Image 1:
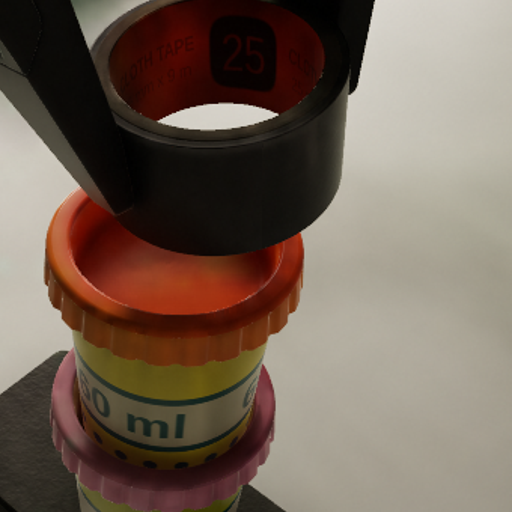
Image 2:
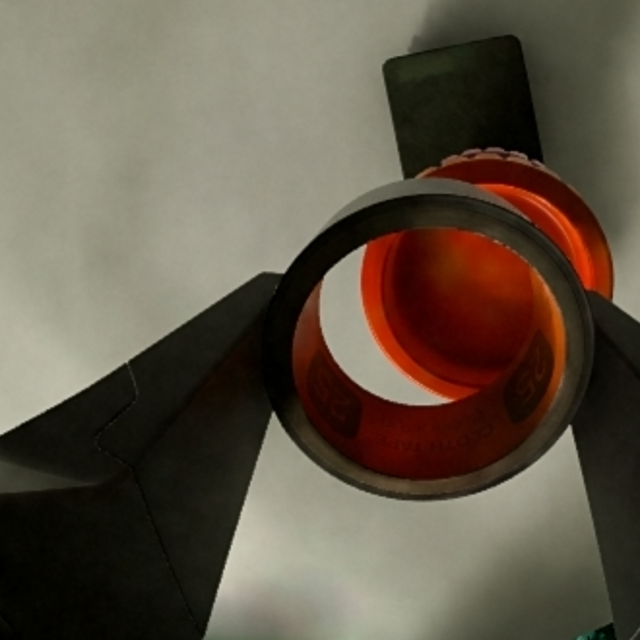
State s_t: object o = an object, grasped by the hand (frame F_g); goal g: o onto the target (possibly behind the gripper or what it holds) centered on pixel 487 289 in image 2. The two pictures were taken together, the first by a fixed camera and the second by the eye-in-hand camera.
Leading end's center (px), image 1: (218, 167)
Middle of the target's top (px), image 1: (174, 236)
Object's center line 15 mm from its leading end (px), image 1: (215, 105)
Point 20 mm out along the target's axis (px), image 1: (179, 153)
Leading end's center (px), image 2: (426, 309)
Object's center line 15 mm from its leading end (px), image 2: (429, 338)
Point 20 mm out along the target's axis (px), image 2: (486, 322)
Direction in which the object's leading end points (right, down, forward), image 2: [0.02, -0.14, 0.99]
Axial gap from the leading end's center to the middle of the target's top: 12 mm
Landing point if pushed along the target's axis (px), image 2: (432, 291)
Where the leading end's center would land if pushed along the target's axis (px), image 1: (214, 214)
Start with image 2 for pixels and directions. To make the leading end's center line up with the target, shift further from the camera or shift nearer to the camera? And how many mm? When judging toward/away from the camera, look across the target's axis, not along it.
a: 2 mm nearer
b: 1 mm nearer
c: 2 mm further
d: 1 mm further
a
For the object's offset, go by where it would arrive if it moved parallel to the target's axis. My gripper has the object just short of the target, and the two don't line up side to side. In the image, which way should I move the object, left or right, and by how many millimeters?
Right, 10 mm
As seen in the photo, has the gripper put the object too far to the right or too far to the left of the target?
It has put it too far to the left.
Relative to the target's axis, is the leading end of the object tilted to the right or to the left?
Left
